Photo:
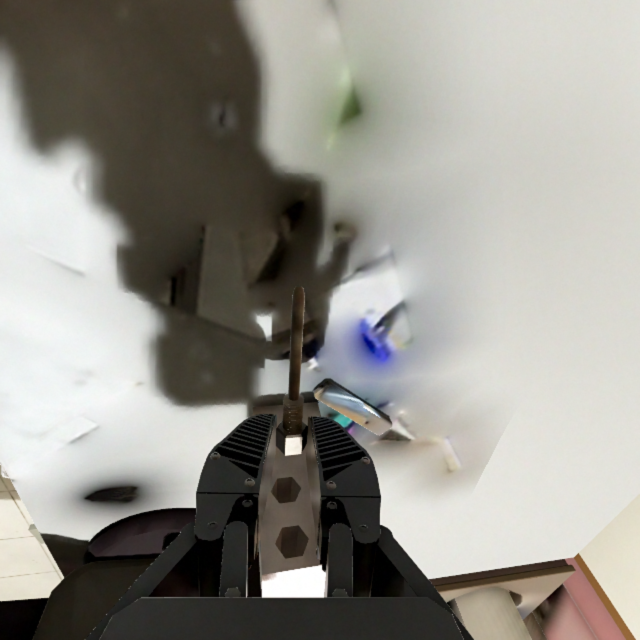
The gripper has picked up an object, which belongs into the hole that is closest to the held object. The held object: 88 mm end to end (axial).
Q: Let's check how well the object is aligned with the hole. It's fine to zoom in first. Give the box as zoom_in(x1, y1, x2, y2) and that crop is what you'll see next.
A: zoom_in(200, 320, 420, 540)
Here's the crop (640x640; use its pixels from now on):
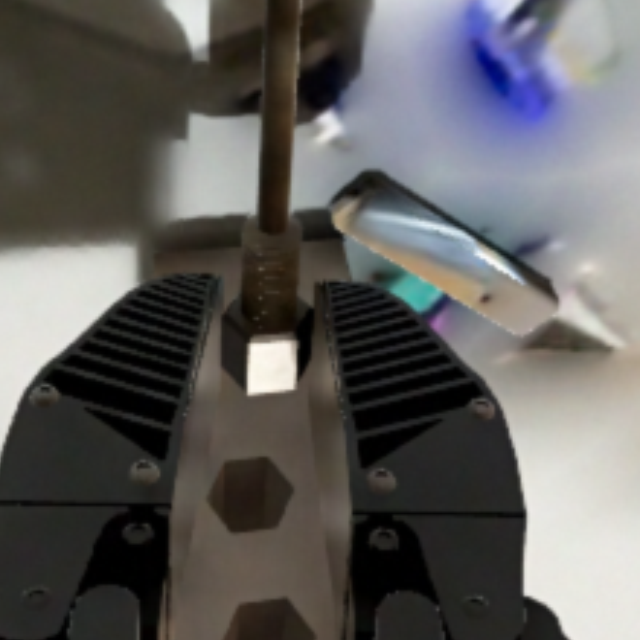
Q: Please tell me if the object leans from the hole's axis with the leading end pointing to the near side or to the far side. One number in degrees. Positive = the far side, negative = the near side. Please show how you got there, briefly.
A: Leading end at [265, 366]
50 mm back along its center line: [277, 127]
If it were straight, that would be at [278, 158]
The difference has a component of 33.8 px to the far side
At about 4.39 px/mm, that's 33.8 / 4.39 = 7.7 mm
Its back end leans asin(7.7 / 50) = 9° that way, so its leading end points to the near side
=> -9
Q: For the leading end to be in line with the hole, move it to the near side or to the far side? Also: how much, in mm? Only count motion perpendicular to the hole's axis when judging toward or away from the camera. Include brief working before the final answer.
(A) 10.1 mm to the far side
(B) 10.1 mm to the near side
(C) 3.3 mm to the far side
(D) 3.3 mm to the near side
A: Leading end at [265, 366], hole at [250, 493]
Gap along the axis ≈ 34.6 mm
Pushed straight in, it lands at [259, 478]
Its miss has a component of 15.7 px to the far side
Scale that way ≈ 4.8 px/mm
Offset = 15.7 / 4.8 = 3.3 mm
=> D
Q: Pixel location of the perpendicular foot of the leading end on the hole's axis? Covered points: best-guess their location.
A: [256, 381]
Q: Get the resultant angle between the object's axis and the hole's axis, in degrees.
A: 9
